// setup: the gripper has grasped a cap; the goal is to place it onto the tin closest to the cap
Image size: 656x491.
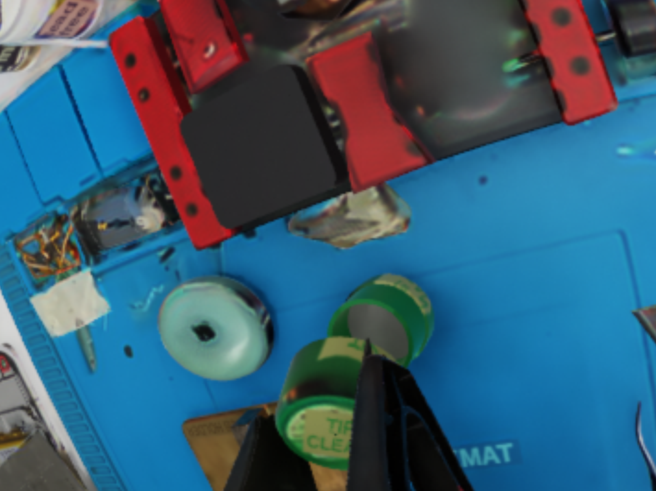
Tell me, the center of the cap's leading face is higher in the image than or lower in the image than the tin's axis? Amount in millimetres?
0.7 mm higher

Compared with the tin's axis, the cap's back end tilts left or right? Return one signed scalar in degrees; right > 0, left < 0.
11

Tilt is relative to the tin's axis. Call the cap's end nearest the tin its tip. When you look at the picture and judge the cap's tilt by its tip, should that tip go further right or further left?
The tip should go further right.

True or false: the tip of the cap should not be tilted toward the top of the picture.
True

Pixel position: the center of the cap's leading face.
(347, 382)

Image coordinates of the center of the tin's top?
(369, 342)

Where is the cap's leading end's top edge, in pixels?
(345, 337)

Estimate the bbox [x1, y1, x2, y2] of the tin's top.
[327, 298, 413, 383]

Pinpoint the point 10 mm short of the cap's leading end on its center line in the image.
(340, 412)

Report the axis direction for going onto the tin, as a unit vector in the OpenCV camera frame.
[0.39, -0.43, 0.81]

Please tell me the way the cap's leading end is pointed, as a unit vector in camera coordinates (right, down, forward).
[0.18, -0.69, 0.70]

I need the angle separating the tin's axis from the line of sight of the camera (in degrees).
30

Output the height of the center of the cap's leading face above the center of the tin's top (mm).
26.6

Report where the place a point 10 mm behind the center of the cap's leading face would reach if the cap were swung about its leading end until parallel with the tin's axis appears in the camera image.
(332, 401)

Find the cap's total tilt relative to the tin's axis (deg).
20
